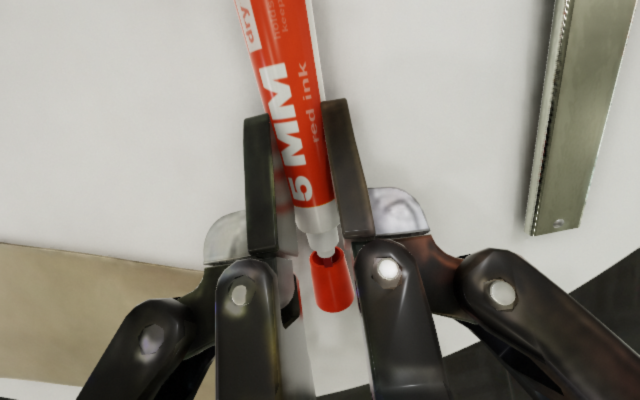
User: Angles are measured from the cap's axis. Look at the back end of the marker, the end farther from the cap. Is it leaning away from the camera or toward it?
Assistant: Toward it

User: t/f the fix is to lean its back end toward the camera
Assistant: false

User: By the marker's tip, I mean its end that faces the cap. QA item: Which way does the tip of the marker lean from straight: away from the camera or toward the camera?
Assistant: The tip leans 3° away from the camera.

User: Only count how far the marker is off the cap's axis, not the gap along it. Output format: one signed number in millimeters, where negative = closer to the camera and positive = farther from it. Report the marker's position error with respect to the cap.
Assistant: -6.4

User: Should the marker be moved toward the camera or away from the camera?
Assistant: away from the camera
